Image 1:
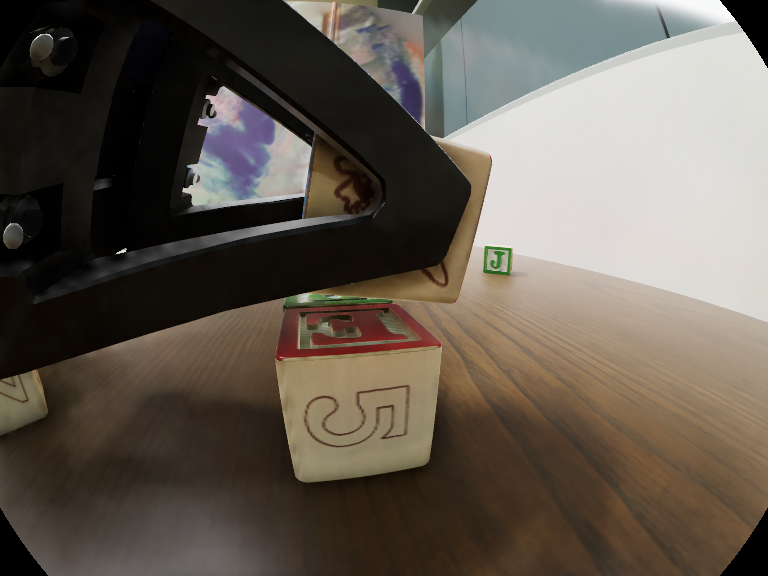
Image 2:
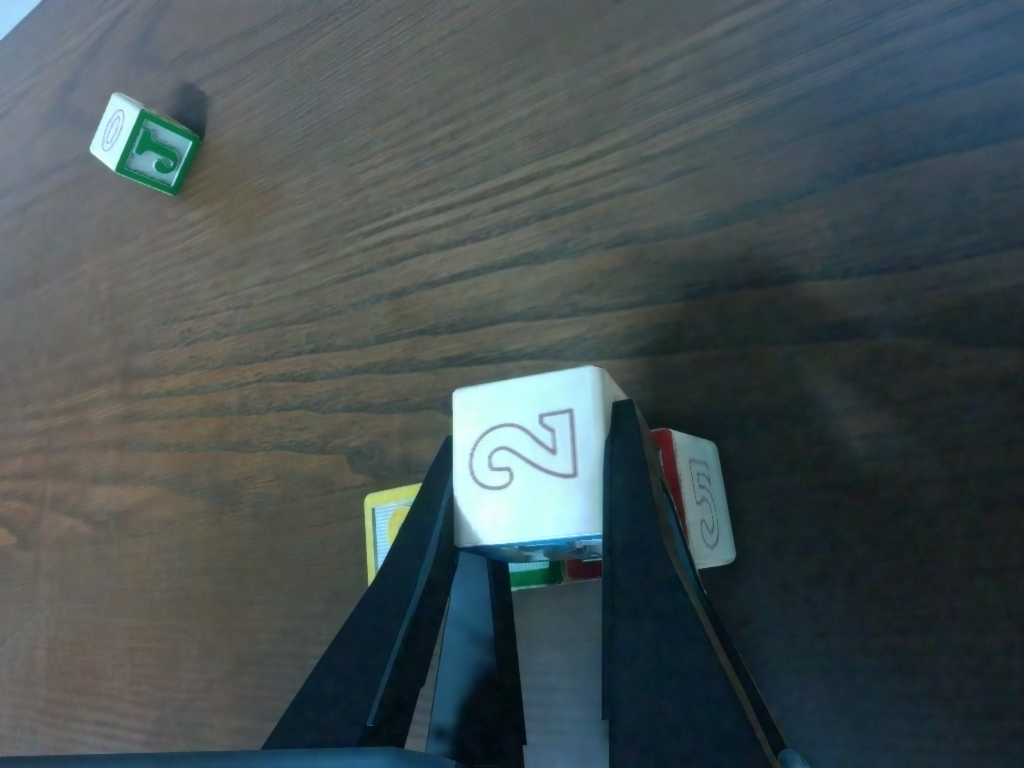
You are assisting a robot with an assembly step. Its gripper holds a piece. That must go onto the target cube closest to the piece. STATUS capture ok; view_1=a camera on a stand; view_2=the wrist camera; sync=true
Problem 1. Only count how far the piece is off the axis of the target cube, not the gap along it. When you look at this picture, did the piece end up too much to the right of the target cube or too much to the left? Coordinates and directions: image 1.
right
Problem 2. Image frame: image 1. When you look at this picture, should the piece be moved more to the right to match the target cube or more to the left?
left
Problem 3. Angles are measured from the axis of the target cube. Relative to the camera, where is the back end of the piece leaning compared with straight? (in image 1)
Toward the camera
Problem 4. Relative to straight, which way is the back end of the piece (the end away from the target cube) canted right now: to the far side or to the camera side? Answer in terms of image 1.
Camera side
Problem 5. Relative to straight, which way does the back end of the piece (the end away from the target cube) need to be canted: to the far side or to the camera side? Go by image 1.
Far side
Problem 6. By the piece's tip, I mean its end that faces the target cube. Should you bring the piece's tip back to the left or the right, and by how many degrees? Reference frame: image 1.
The right, 8.6°
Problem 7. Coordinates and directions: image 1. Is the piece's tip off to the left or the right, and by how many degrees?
The left, 8.6°
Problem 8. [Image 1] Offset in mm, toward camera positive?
-5 mm
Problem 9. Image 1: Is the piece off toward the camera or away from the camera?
away from the camera
